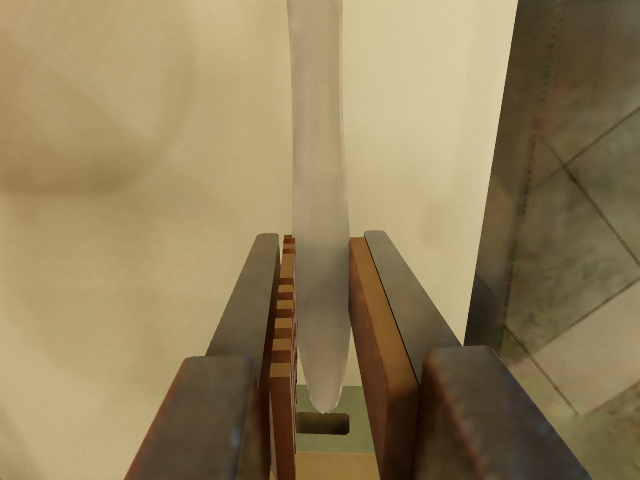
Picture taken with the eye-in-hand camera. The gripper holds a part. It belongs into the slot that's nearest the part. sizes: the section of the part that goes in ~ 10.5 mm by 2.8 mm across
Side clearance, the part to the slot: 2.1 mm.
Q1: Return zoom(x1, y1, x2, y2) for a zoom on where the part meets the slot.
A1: zoom(190, 180, 490, 480)
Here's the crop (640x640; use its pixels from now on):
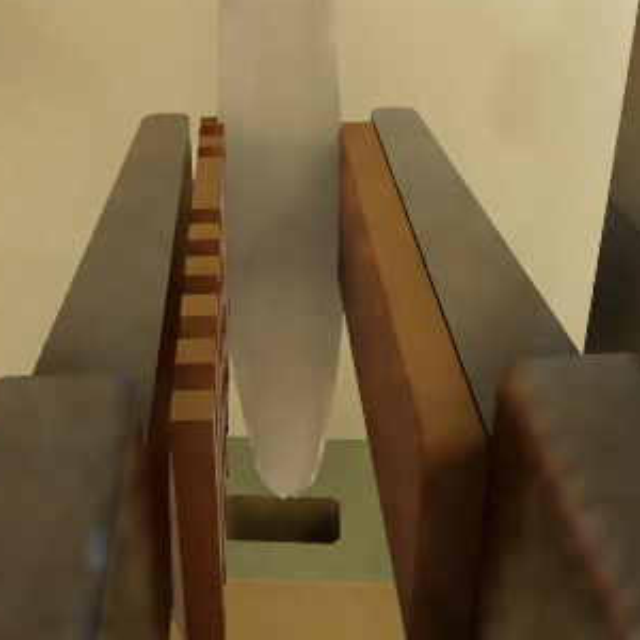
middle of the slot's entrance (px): [280, 518]
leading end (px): [288, 489]
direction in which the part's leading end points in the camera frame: [0.03, 0.95, 0.30]
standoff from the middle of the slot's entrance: 19.5 mm
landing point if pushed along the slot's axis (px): [292, 627]
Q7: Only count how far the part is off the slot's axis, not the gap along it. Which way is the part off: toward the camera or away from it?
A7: Toward the camera, 14.6 mm.
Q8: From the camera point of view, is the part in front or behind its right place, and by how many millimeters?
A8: In front, 14.6 mm
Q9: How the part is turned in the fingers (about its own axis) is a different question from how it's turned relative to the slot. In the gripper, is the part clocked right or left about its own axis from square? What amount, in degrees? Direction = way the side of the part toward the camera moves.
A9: 1.5° right
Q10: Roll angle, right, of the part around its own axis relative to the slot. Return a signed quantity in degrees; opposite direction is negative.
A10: 7.7
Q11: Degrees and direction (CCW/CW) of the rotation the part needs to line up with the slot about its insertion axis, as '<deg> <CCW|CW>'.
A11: 7.7 CW
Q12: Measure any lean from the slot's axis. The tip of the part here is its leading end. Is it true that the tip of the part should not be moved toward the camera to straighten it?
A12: Yes
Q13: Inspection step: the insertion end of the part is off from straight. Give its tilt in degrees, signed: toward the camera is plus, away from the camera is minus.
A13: 4.9°
